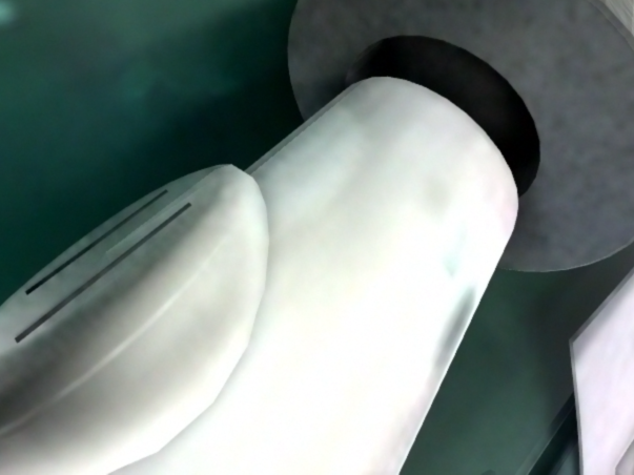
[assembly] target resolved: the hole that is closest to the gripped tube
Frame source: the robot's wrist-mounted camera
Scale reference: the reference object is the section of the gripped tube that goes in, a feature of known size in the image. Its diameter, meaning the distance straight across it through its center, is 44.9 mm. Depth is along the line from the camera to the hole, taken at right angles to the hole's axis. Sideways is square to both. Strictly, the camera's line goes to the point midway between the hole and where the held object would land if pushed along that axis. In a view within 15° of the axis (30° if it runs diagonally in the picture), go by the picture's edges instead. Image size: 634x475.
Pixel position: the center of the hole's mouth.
(428, 130)

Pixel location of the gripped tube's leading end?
(421, 156)

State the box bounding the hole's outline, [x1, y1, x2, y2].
[344, 35, 539, 210]

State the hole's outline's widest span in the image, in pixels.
216 px

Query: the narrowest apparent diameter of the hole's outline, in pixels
149 px

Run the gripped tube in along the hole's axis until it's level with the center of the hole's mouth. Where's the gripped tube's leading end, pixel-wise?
(426, 149)

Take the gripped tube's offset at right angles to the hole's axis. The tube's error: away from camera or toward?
Away from the camera.

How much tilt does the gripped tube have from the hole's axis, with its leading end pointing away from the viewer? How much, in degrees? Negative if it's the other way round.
-6

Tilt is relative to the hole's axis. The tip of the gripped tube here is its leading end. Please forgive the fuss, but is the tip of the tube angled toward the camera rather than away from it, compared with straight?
Yes

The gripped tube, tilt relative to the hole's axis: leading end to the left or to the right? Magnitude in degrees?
Right, 3°

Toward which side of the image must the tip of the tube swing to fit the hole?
Left

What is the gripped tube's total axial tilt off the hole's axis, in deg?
7°
